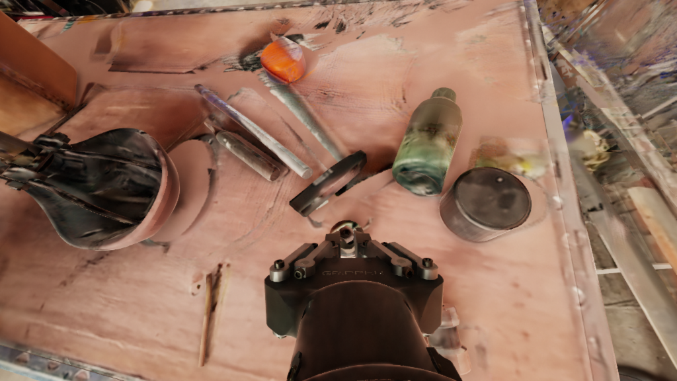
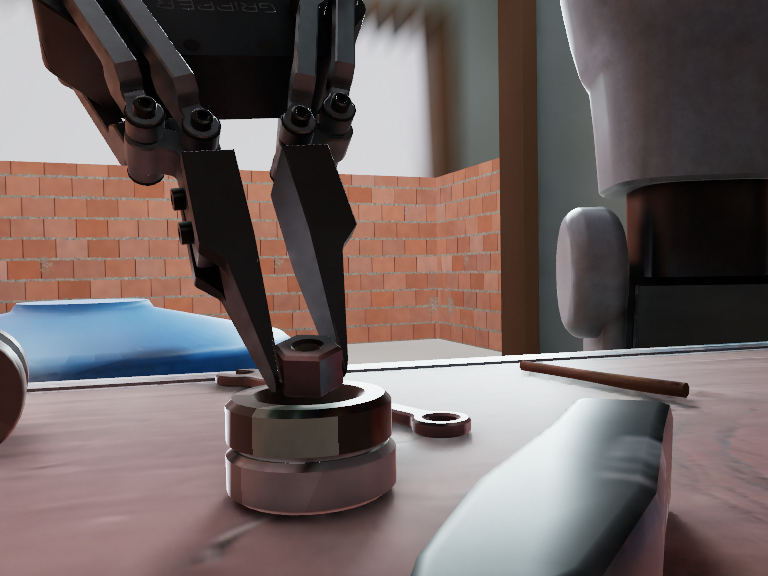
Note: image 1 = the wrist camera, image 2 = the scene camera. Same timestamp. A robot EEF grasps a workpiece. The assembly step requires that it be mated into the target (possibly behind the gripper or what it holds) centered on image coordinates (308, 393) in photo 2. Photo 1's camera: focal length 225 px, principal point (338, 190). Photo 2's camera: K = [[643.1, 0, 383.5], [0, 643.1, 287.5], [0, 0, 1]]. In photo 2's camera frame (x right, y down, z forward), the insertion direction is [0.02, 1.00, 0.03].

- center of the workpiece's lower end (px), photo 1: (346, 236)
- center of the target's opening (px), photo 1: (346, 237)
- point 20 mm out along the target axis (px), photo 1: (344, 232)
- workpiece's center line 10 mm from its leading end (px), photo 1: (346, 232)
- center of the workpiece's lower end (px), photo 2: (309, 385)
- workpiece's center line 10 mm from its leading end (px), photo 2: (307, 345)
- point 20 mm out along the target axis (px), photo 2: (307, 307)
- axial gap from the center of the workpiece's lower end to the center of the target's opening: 1.9 mm
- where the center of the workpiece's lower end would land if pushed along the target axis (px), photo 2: (309, 393)
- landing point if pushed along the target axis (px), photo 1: (346, 237)
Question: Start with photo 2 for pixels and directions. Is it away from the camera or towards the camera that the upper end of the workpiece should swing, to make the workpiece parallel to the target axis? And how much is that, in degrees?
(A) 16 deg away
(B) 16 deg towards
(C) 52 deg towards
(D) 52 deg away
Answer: A
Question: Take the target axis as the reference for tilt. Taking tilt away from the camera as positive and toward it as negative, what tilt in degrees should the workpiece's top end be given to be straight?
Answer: +16°
